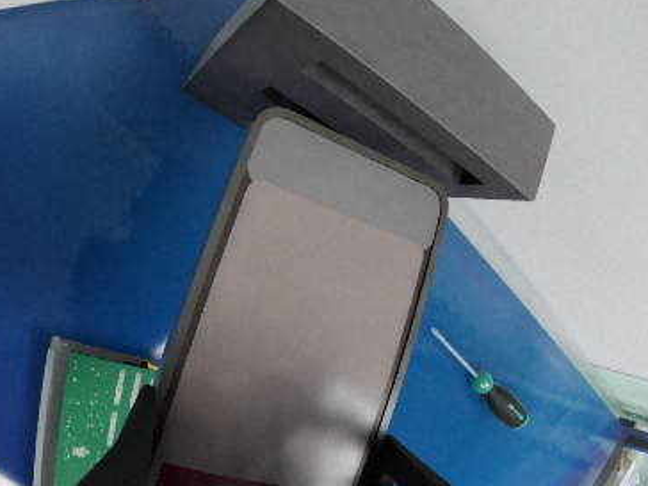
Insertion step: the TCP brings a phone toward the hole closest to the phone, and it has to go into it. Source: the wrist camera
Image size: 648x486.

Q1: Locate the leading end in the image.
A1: (359, 150)
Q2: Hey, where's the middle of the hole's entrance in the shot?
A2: (401, 131)
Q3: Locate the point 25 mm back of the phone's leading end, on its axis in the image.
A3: (338, 219)
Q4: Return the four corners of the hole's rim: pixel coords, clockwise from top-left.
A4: (300, 70), (321, 60), (485, 184), (458, 184)
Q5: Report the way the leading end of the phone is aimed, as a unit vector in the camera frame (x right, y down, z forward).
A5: [0.30, -0.89, 0.35]
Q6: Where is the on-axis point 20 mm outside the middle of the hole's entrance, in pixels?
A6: (378, 182)
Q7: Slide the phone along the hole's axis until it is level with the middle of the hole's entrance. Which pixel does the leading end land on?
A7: (373, 119)
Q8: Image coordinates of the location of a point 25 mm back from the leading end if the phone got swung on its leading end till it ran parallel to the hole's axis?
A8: (328, 216)
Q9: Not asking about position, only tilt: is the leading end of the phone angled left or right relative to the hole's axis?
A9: Left
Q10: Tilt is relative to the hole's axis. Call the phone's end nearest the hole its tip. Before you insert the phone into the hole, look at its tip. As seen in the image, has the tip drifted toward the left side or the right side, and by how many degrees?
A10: The left side, 8.1 degrees
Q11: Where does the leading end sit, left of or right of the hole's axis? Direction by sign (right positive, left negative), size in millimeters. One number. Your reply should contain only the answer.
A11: -10.3
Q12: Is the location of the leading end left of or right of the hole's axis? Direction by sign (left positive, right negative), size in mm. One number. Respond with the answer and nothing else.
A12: 10.3
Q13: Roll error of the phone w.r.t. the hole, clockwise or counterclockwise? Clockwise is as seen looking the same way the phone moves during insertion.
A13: Counterclockwise
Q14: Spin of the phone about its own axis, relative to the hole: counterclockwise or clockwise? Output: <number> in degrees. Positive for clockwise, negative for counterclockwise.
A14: -7.0
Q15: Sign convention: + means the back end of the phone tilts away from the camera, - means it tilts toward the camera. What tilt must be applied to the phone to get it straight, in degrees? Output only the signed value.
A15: +3.9
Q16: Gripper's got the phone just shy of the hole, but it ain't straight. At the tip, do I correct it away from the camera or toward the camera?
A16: Toward
